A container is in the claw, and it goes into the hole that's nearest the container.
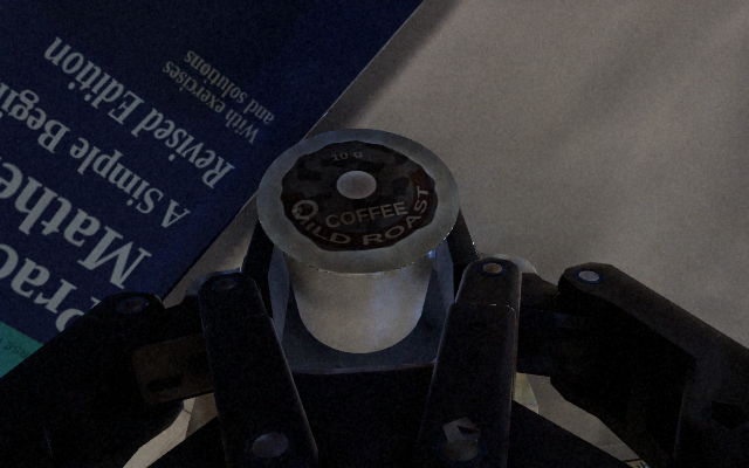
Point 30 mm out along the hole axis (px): (387, 245)

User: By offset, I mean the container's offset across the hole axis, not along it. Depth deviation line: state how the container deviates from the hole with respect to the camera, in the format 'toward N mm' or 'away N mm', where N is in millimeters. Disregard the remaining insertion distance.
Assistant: toward 1 mm

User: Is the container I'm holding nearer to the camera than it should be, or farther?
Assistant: It's nearer than it should be.
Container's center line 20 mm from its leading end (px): (359, 258)
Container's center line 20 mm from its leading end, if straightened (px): (364, 260)

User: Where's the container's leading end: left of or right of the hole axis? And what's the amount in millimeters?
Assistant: 6 mm left

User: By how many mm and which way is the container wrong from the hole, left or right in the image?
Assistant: 6 mm left
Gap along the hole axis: 4 mm

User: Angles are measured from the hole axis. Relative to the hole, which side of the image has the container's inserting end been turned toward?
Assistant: Right

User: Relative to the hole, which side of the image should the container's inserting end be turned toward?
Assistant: Left

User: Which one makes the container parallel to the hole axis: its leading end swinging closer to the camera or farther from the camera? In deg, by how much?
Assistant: 2 degrees farther

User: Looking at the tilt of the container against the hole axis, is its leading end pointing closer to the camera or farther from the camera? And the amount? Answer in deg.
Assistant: 2 degrees closer
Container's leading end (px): (360, 300)
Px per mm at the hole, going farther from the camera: 2.8
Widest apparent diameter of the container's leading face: 125 px
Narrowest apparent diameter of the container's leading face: 102 px
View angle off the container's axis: 36 degrees
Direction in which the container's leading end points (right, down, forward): [0.00, 0.66, 0.75]
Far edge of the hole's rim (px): (385, 246)
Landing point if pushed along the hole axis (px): (360, 308)
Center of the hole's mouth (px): (379, 307)
